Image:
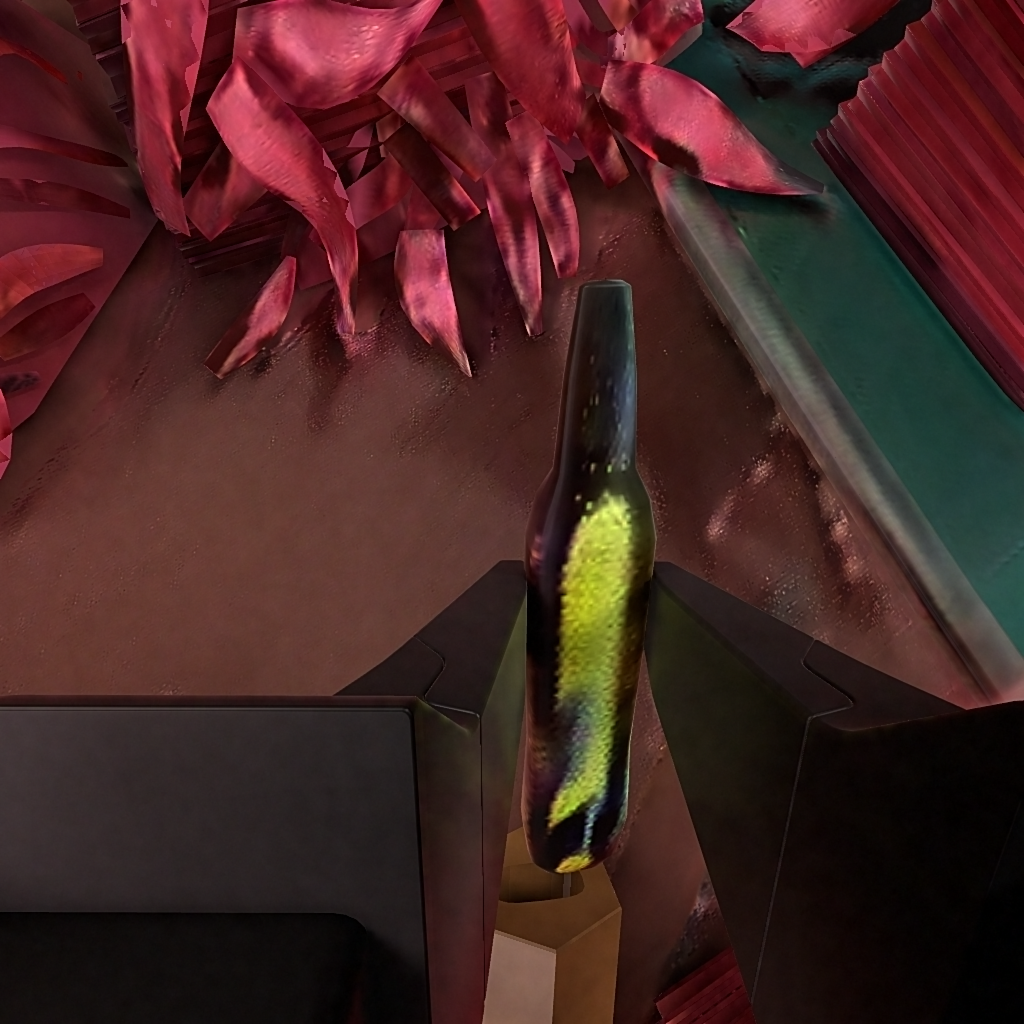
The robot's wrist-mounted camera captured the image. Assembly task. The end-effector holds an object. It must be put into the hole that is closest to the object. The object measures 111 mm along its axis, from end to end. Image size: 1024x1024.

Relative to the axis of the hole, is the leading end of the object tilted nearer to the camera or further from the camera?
Further
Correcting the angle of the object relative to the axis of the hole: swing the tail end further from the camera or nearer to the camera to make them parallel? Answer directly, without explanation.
Further
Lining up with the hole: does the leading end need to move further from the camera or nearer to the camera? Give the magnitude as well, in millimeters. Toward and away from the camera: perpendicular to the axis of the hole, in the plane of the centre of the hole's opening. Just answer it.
Further, 13.9 mm
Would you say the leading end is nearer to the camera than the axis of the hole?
Yes
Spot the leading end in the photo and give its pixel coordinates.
(570, 861)
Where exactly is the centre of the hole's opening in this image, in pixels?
(537, 881)
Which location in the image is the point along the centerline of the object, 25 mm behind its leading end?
(576, 775)
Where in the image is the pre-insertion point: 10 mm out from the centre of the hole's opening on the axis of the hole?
(539, 841)
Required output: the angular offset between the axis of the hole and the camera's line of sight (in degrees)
50°
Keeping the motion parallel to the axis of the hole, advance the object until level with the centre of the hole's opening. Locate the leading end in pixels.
(565, 933)
